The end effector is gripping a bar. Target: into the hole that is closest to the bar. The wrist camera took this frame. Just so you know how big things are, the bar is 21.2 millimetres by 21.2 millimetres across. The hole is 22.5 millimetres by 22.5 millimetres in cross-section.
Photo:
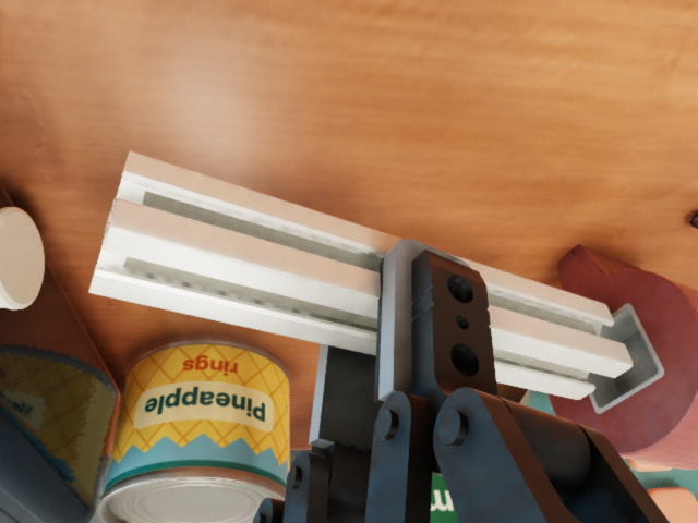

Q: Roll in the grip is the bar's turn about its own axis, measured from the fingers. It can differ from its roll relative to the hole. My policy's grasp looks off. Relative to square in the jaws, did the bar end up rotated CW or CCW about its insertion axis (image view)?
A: CCW

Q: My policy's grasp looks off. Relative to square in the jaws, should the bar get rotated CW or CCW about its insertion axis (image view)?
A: CW

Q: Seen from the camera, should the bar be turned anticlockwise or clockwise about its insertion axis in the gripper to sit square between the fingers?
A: Clockwise

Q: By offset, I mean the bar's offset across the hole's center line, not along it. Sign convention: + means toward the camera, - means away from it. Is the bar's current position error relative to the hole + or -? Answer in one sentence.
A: The error is +.
